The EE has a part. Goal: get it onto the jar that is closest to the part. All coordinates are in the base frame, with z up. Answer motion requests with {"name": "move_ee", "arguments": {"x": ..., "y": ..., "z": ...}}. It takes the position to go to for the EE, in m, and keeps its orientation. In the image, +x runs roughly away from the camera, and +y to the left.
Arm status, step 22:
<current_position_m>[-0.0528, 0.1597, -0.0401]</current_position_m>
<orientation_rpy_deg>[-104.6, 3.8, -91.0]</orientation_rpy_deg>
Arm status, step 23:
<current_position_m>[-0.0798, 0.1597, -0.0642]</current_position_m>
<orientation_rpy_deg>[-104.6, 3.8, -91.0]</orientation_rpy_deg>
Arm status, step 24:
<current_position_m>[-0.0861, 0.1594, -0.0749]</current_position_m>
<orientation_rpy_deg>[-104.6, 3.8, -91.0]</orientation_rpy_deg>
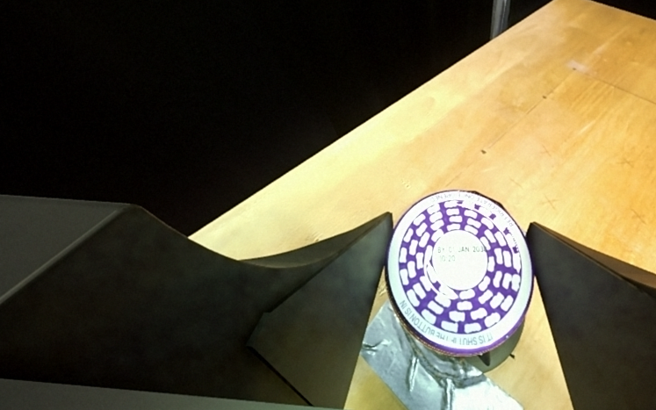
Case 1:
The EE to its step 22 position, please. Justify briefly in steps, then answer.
Now at [-0.0861, 0.1594, -0.0749]
Move by [0.0333, 0.0003, 0.0348]
x: -0.0861 + 0.0333 = -0.0528
y: 0.1594 + 0.0003 = 0.1597
z: -0.0749 + 0.0348 = -0.0401
Answer: {"name": "move_ee", "arguments": {"x": -0.0528, "y": 0.1597, "z": -0.0401}}

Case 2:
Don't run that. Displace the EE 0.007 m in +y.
{"name": "move_ee", "arguments": {"x": -0.0861, "y": 0.1664, "z": -0.0749}}
